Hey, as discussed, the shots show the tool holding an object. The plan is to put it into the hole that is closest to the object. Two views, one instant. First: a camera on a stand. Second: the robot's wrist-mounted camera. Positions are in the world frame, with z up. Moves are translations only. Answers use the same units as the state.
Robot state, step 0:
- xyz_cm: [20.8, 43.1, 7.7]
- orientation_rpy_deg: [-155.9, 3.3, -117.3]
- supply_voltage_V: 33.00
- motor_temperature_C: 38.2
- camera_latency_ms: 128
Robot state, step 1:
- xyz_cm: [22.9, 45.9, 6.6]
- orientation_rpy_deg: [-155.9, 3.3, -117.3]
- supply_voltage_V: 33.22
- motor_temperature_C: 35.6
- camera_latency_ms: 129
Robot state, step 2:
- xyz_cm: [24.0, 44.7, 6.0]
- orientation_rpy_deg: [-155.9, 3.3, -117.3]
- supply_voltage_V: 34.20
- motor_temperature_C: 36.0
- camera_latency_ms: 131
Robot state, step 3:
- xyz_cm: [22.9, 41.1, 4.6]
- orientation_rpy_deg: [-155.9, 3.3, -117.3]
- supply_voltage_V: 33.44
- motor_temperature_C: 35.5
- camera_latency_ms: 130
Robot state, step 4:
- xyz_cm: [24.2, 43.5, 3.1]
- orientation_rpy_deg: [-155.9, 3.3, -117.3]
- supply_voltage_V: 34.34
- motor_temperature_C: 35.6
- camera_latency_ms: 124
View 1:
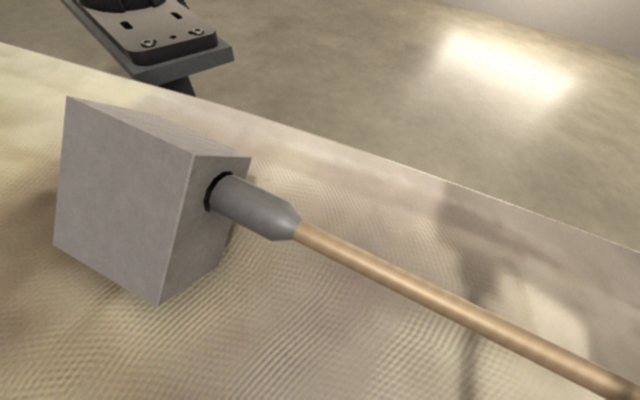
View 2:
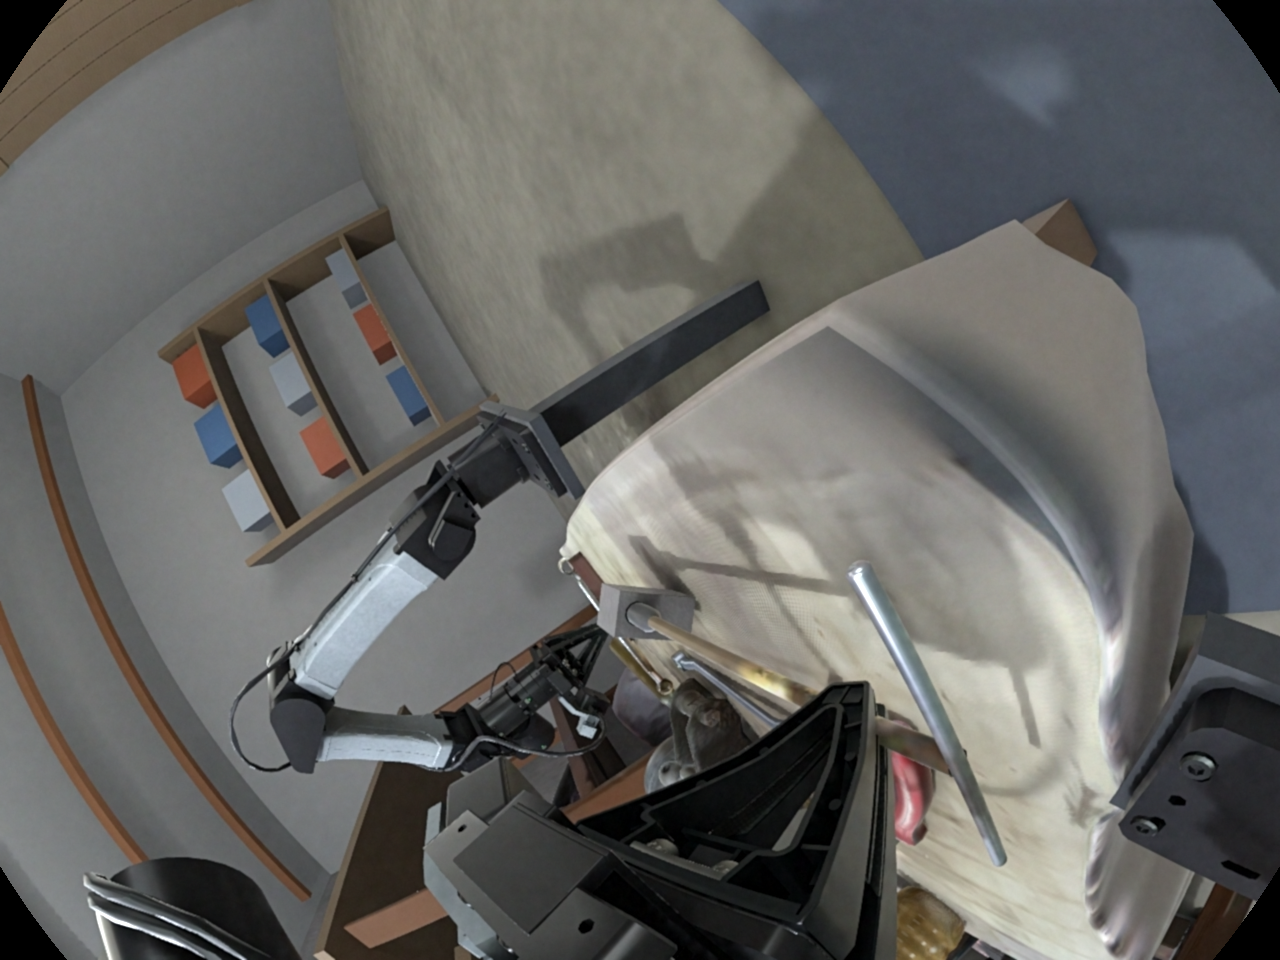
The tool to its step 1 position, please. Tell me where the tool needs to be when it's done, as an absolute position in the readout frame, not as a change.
[22.9, 45.9, 6.6]
